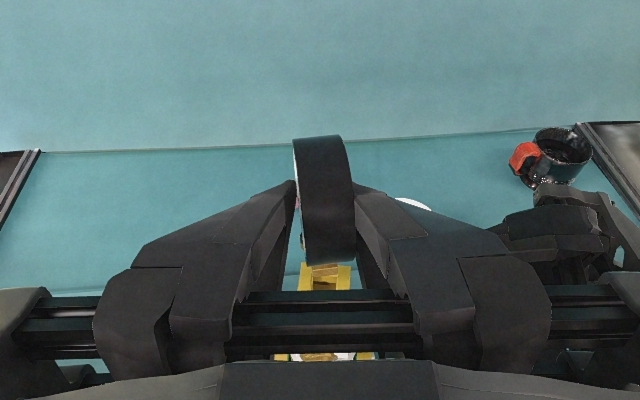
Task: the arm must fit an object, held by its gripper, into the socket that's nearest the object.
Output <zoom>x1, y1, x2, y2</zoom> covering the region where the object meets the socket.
<zoom>270, 210, 390, 330</zoom>
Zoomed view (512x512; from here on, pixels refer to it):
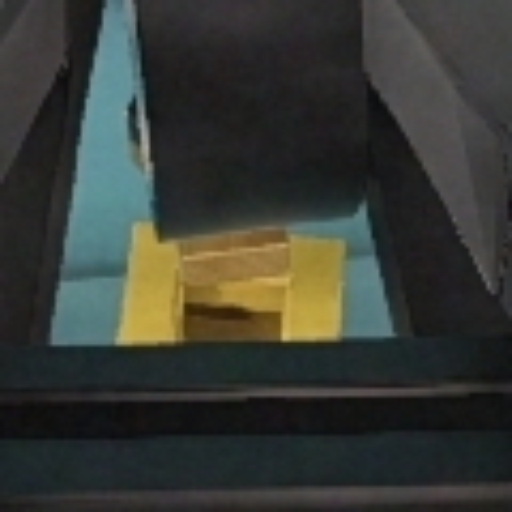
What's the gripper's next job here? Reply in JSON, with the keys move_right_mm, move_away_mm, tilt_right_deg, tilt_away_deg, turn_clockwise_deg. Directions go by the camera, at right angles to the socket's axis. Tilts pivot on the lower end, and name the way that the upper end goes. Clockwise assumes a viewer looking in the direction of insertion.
{"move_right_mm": 0.3, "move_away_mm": -4.0, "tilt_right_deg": 1, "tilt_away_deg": -1, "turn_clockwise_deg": 13}
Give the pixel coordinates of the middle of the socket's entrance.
[229, 324]
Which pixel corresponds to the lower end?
[228, 244]
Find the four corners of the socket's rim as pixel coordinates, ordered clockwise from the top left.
[180, 270], [288, 280], [280, 380], [168, 370]
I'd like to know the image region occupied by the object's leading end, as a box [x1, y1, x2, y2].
[175, 198, 283, 292]
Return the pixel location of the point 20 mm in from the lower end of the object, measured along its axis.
[226, 146]
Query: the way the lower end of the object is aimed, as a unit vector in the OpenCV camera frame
[0.02, 0.65, 0.76]
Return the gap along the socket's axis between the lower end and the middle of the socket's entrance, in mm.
11.9
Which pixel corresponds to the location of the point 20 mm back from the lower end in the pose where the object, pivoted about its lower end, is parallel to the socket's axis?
[230, 149]
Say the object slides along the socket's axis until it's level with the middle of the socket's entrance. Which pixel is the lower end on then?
[227, 294]
